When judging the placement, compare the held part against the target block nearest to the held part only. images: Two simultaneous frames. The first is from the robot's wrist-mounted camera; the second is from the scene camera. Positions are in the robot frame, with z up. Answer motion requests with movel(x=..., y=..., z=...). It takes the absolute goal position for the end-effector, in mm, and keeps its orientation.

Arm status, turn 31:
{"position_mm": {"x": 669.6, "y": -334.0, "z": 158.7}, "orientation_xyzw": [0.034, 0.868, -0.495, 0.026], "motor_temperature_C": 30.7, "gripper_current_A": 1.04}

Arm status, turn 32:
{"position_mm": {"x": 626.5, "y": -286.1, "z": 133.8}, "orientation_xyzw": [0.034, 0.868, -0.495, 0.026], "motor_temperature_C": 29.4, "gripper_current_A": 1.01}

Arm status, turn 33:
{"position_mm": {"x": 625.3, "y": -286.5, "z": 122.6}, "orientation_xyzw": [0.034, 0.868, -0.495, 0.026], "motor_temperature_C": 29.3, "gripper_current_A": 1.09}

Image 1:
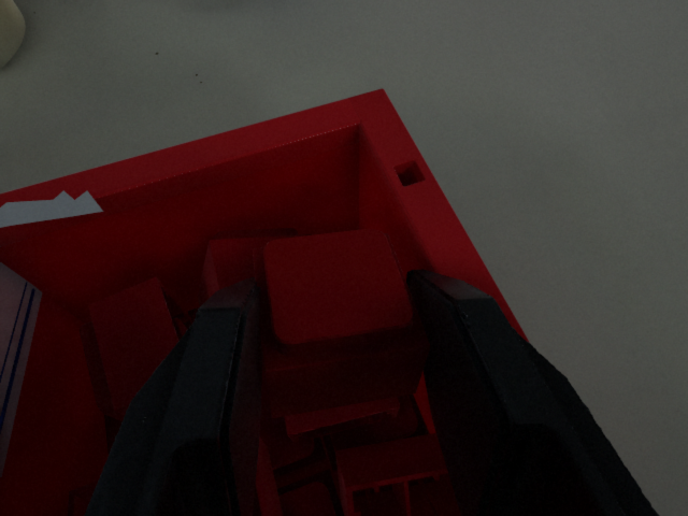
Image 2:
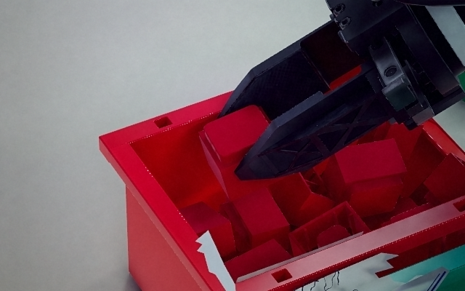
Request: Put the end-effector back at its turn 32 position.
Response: movel(x=626.5, y=-286.1, z=133.8)
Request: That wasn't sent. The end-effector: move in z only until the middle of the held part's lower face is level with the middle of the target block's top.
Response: movel(x=625.3, y=-286.5, z=97.7)
